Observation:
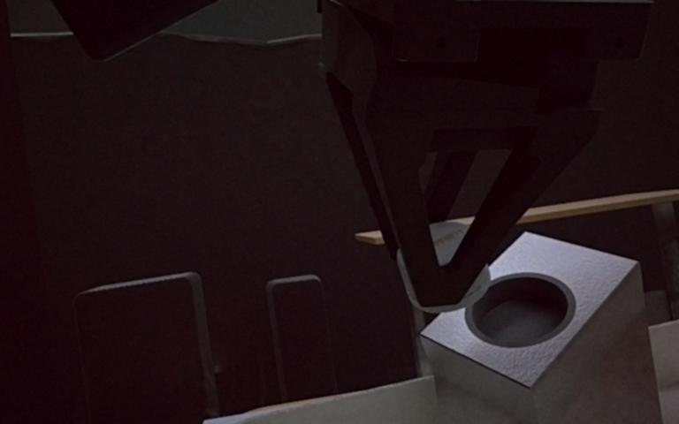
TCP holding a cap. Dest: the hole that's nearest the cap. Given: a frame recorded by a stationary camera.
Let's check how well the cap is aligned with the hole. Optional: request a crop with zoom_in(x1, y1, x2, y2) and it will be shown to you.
zoom_in(330, 94, 660, 424)
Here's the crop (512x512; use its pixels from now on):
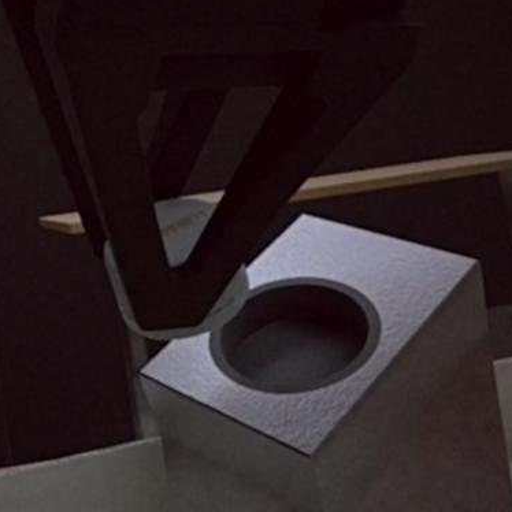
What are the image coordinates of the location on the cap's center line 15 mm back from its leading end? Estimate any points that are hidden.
[168, 247]
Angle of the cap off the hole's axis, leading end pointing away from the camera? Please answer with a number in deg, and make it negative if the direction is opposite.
-1
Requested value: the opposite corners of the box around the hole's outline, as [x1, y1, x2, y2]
[219, 284, 369, 385]
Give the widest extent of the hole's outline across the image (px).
150 px
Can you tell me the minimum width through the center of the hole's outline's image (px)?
99 px
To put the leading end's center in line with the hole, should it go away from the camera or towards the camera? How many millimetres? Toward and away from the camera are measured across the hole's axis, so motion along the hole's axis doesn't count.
away, 4 mm
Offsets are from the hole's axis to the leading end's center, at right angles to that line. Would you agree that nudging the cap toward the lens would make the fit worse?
Yes
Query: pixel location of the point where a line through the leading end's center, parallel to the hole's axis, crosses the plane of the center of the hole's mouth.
[206, 363]
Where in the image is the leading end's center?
[184, 296]
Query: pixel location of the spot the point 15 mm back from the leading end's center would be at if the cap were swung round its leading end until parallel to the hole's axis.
[169, 247]
